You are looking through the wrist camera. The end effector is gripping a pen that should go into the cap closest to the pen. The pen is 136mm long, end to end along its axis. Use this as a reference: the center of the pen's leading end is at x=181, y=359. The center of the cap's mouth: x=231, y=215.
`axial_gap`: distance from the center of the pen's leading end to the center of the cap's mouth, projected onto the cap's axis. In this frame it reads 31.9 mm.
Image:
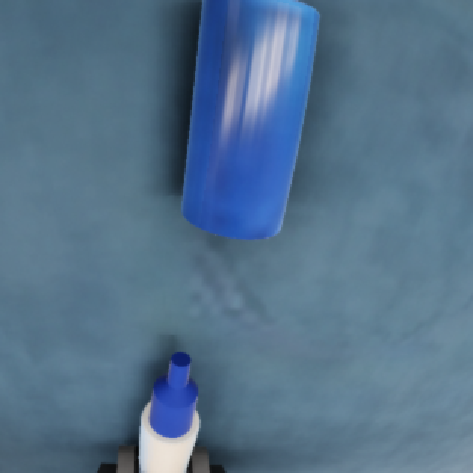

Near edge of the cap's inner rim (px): x=230, y=236
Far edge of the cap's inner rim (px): x=232, y=198
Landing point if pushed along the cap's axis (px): x=200, y=210
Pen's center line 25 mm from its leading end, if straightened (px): x=171, y=425

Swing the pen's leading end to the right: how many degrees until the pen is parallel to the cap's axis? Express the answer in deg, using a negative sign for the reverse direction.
-1

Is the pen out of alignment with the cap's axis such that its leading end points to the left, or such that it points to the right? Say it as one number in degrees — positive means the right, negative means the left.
1

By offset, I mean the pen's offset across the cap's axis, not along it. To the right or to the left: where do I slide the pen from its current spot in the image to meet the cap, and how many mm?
To the right, 4.5 mm
